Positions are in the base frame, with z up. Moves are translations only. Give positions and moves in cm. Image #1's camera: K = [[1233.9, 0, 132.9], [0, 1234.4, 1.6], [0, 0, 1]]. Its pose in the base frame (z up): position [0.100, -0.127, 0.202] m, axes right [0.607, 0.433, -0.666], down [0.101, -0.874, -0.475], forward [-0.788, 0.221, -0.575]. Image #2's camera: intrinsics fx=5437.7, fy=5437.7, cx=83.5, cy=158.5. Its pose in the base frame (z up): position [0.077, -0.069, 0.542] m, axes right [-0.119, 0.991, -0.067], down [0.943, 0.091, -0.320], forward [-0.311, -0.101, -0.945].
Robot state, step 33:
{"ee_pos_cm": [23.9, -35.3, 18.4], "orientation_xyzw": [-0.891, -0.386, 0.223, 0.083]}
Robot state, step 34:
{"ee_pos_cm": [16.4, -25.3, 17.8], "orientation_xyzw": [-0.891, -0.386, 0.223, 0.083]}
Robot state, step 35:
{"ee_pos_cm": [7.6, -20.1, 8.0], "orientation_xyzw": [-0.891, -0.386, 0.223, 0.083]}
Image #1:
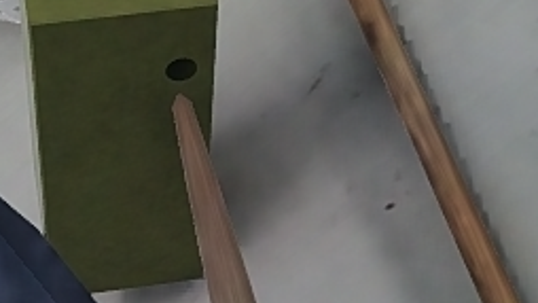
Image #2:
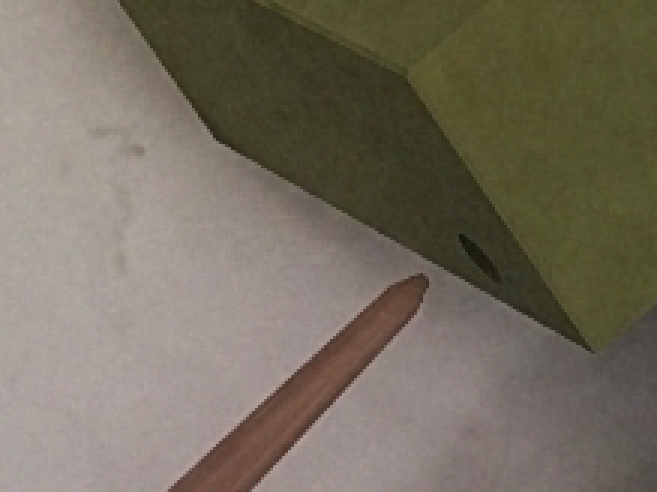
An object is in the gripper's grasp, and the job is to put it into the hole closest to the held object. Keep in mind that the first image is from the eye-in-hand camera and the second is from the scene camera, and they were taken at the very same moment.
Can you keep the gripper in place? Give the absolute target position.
[7.6, -20.1, 8.0]
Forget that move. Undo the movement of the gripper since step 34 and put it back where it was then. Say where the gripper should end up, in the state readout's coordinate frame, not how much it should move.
[16.4, -25.3, 17.8]
